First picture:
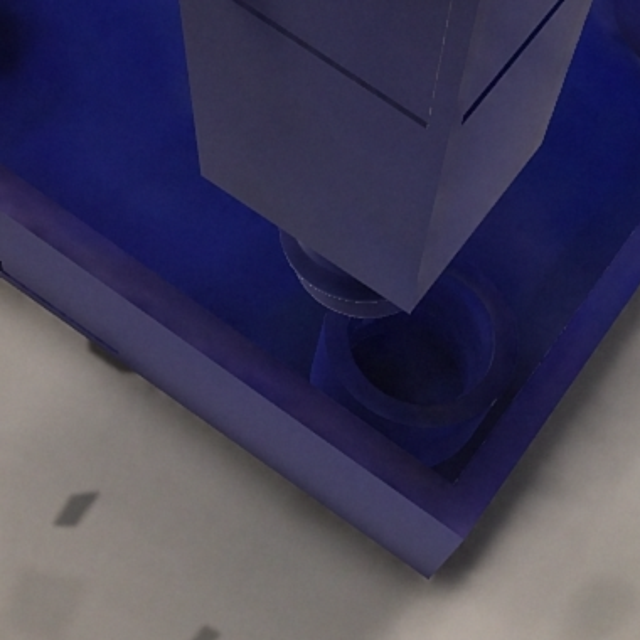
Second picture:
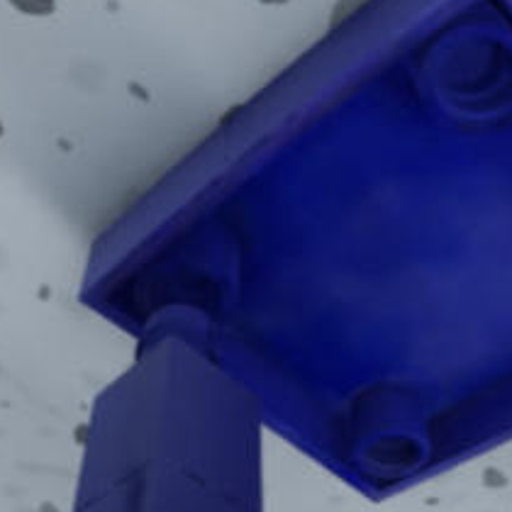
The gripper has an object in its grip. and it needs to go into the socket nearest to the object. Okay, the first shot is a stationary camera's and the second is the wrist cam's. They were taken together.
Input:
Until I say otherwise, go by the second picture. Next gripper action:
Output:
Swing the object's back end 4 degrees further from the camera, pivoting on its leading end. Shift the object 13.5 mm further from the camera. Then slide it straight in.
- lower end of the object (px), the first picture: (365, 254)
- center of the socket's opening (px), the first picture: (422, 335)
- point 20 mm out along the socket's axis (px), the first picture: (446, 284)
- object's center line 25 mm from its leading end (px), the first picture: (377, 161)
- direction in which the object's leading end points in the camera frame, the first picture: [-0.19, 0.35, 0.92]
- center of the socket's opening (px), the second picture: (185, 299)
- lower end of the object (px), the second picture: (181, 332)
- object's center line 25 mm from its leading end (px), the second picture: (176, 396)
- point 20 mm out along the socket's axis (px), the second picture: (181, 343)
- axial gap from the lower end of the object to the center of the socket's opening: 29.3 mm
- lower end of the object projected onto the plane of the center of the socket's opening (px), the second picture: (188, 266)
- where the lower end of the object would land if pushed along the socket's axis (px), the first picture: (341, 334)
